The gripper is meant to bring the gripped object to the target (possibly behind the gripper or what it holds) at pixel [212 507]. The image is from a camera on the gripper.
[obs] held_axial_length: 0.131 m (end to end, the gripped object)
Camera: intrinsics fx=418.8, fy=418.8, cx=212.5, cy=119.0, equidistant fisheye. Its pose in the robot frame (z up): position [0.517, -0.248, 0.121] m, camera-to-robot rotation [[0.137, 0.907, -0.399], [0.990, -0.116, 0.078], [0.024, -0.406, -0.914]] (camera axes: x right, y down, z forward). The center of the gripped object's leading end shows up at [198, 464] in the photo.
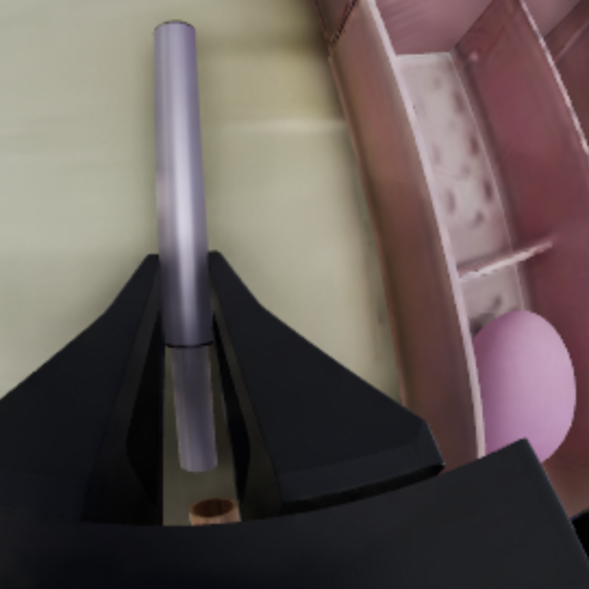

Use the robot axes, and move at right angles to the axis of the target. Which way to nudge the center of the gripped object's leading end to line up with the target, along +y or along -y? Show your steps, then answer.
Move right ≈ 1.7 mm, along [0.00, 1.00, -0.06]
Move farther from the camera ≈ -3.2 mm, along [0.00, -0.06, -1.00]
y: 1.7 × 1.0 + -3.2 × -0.06 = 1.9 mm
Answer: +y
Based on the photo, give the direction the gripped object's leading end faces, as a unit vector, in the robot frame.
[1.00, -0.07, -0.07]
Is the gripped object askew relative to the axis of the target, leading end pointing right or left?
left
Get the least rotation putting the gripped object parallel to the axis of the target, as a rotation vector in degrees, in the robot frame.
[0, -4, 4]
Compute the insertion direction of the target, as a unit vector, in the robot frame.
[1.00, 0.00, 0.00]
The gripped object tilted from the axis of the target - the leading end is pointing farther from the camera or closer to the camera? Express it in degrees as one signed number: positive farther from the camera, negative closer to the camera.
4
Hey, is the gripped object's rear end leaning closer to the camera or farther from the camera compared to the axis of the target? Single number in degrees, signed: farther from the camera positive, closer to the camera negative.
-4
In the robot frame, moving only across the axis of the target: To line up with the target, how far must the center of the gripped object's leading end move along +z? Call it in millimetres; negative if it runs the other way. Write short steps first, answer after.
Move right ≈ 1.7 mm, along [0.00, 1.00, -0.06]
Move farther from the camera ≈ -3.2 mm, along [0.00, -0.06, -1.00]
z: 1.7 × -0.06 + -3.2 × -1.0 = 3.1 mm
Answer: 3.1
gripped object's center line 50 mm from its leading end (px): [185, 297]
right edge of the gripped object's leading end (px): [216, 462]
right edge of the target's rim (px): [233, 504]
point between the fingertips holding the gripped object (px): [184, 269]
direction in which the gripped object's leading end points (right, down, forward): [0.07, 0.94, -0.34]
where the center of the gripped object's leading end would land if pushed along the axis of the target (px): [205, 503]
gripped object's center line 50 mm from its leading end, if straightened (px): [173, 297]
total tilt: 6°
